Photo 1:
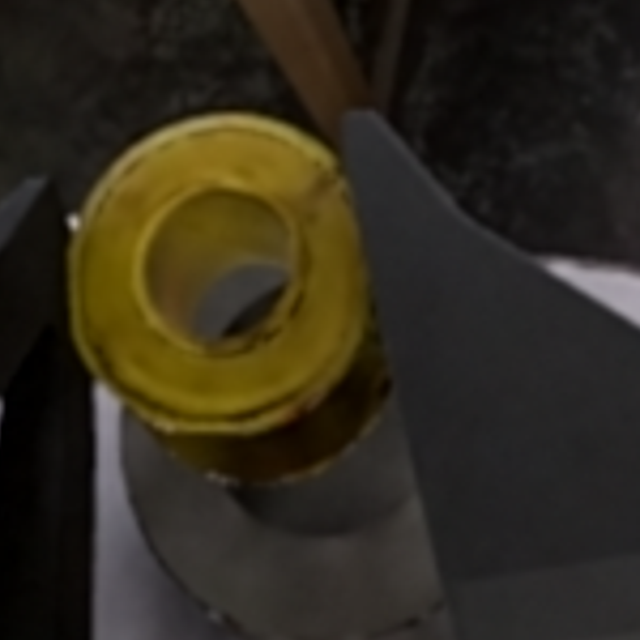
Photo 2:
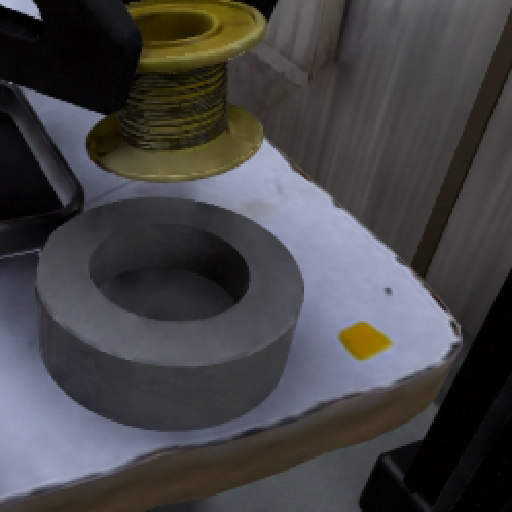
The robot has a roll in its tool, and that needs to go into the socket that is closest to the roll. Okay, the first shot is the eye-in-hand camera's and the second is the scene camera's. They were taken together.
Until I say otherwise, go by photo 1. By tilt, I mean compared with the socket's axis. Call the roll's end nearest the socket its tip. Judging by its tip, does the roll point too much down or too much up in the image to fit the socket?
up
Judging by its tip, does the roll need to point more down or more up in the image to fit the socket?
down
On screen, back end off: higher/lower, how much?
Lower, 6.8°
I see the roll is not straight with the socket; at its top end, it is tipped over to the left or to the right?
It is tipped to the right.
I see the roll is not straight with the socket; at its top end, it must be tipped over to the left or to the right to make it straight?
It must be tipped to the left.
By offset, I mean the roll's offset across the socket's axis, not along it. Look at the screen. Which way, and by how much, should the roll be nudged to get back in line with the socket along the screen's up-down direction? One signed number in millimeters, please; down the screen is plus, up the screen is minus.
-2.8 mm
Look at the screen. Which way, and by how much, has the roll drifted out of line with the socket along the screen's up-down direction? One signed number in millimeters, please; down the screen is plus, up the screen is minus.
+2.8 mm
